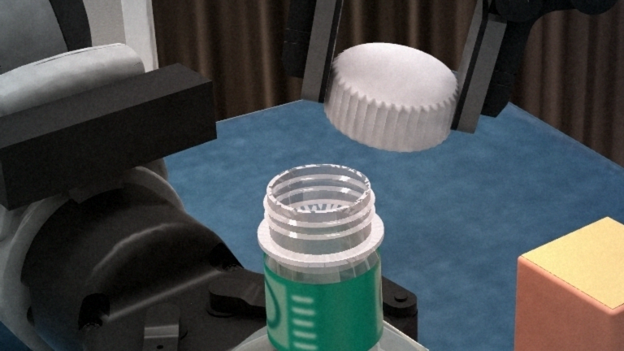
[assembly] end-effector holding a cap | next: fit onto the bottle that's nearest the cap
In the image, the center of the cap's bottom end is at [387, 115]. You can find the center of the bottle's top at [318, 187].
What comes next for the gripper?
Tilt the cap's top 12 degrees left and 7 degrees away from the camera, pivoting on its leading end. Shift the cap 20 mm left. Then push it straight on.
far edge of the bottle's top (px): [319, 163]
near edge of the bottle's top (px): [318, 213]
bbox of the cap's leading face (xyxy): [322, 81, 450, 153]
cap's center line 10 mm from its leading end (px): [394, 85]
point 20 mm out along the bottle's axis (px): [315, 125]
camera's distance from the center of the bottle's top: 37.4 cm
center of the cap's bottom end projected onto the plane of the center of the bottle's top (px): [388, 185]
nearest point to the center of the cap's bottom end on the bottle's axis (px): [315, 118]
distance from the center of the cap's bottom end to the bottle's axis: 20 mm
